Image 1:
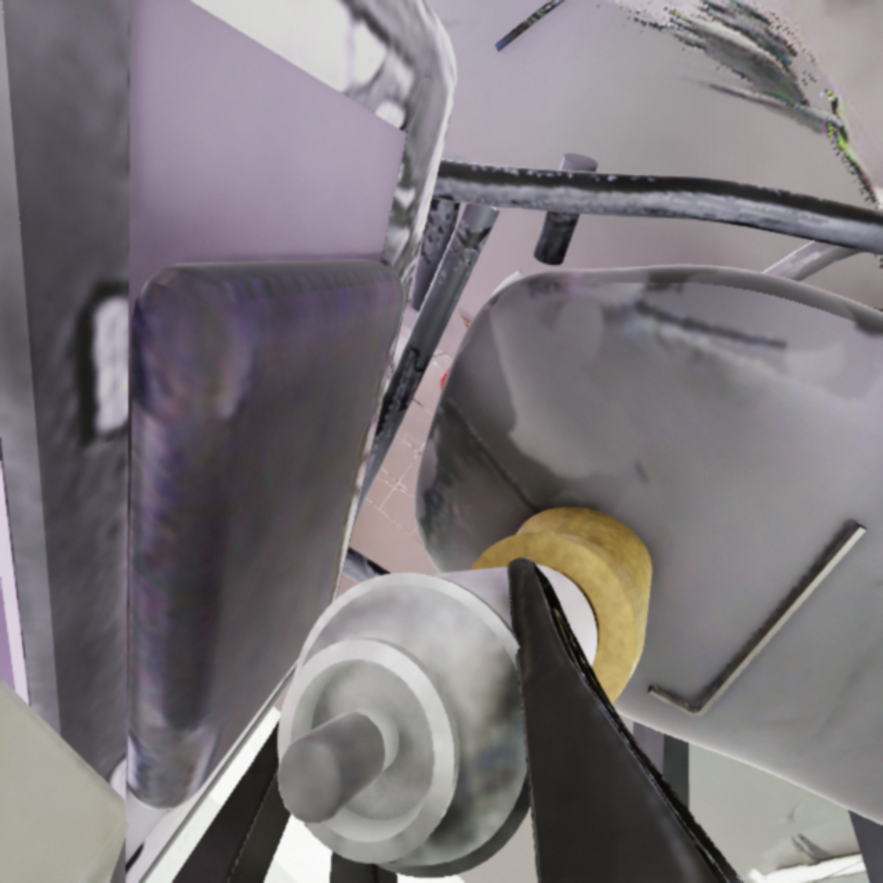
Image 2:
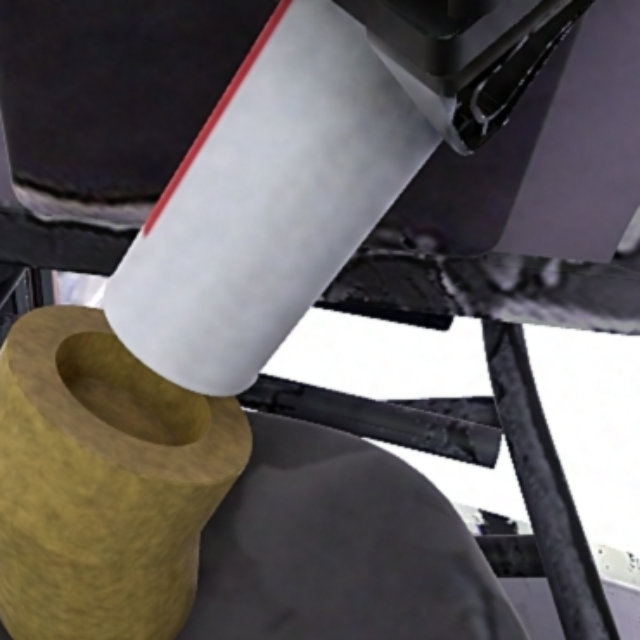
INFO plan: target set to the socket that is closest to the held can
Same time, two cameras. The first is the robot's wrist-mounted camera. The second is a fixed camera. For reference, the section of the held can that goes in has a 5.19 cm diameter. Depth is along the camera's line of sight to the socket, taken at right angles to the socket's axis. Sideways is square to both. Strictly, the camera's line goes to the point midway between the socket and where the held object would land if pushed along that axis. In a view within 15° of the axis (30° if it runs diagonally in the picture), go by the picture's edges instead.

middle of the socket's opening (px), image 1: (538, 625)
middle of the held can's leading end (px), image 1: (530, 629)
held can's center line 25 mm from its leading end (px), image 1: (516, 639)
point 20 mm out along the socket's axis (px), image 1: (525, 632)
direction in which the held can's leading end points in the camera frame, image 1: [0.36, 0.20, 0.91]
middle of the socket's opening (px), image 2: (135, 385)
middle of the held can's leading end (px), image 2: (180, 332)
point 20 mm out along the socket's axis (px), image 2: (164, 334)
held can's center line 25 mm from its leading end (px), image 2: (225, 267)
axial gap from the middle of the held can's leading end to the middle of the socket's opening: 24 mm
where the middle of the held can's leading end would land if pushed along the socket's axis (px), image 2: (144, 394)
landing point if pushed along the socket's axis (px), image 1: (546, 621)
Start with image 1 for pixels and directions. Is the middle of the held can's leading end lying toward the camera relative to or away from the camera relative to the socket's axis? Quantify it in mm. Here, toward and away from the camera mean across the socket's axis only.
4 mm toward
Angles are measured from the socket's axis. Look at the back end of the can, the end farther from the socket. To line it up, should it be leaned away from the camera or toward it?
Away
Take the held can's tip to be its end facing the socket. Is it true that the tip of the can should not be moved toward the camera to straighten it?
No
